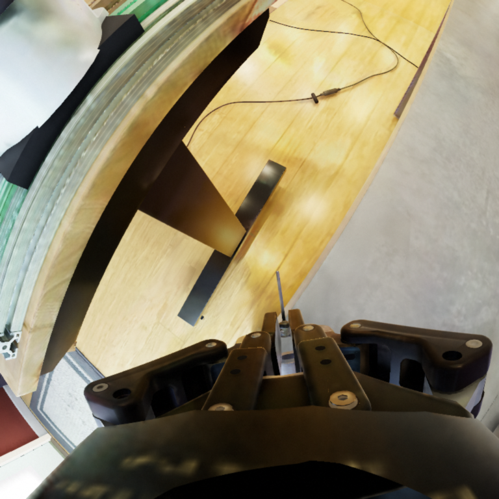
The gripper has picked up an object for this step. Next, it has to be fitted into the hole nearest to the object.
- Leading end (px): (286, 336)
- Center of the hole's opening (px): (289, 356)
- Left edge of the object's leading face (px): (279, 336)
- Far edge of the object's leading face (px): (285, 334)
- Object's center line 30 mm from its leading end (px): (279, 285)
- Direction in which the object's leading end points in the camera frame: [0.14, 0.98, -0.11]
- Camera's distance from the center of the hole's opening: 15.0 cm
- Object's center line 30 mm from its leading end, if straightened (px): (277, 285)
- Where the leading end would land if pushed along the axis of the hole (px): (288, 354)
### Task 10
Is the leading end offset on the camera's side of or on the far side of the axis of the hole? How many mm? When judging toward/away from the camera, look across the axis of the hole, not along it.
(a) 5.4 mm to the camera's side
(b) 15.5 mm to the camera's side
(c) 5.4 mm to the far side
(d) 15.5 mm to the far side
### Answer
c
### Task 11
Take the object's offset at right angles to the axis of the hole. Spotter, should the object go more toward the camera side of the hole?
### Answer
Yes
